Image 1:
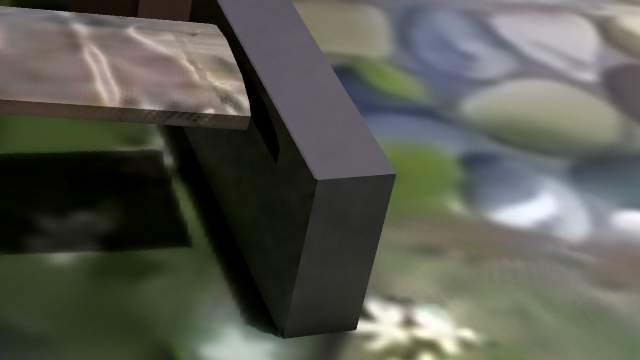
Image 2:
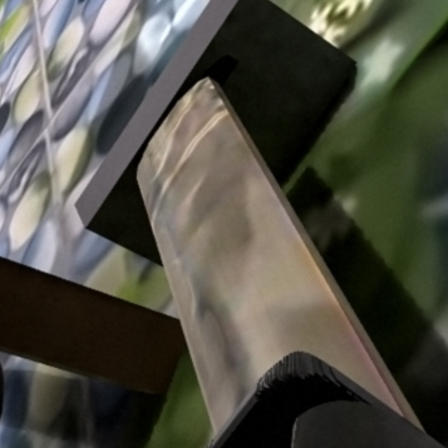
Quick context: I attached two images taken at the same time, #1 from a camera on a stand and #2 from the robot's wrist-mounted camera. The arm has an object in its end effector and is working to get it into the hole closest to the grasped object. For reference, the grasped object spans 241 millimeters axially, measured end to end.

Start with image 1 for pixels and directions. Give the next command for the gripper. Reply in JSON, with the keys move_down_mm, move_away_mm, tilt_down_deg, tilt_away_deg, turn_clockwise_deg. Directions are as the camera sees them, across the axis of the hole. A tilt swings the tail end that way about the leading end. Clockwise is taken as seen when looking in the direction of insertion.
{"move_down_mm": 8.9, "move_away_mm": -5.4, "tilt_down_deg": 7, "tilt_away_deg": 0, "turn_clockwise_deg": 0}
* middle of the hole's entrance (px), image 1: (252, 99)
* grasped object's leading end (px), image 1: (230, 69)
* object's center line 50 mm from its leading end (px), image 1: (56, 56)
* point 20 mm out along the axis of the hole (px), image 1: (184, 103)
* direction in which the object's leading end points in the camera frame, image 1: [0.92, 0.04, 0.38]
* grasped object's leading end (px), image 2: (172, 128)
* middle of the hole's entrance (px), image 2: (192, 108)
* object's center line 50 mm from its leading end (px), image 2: (194, 179)
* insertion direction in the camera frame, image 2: [-0.33, -0.41, 0.85]
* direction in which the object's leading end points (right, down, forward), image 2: [-0.21, -0.41, 0.89]
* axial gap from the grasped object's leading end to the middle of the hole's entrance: 4.1 mm
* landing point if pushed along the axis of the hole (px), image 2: (169, 124)
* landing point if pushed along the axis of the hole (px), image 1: (244, 68)
